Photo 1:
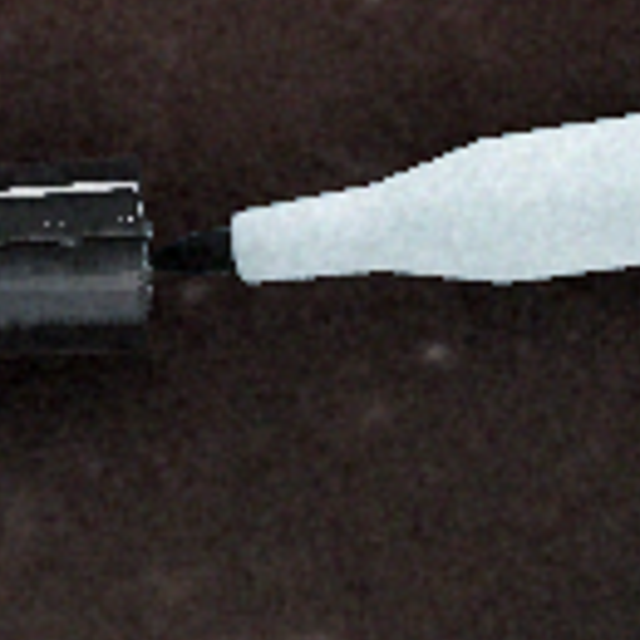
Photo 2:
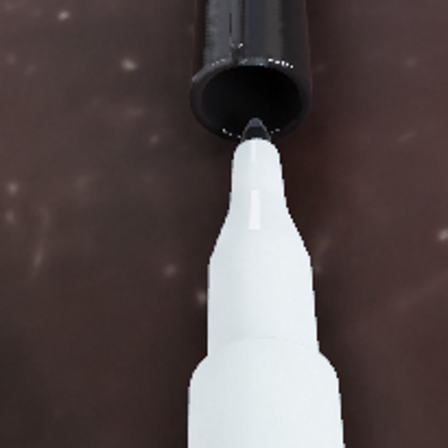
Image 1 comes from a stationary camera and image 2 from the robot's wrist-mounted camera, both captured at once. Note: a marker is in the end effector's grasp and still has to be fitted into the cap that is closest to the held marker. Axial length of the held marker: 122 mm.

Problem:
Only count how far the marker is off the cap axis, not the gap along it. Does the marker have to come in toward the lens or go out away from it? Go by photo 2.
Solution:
in

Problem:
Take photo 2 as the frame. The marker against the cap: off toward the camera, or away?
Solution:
away

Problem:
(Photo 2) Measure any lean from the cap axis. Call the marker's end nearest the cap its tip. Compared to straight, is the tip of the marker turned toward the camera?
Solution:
No
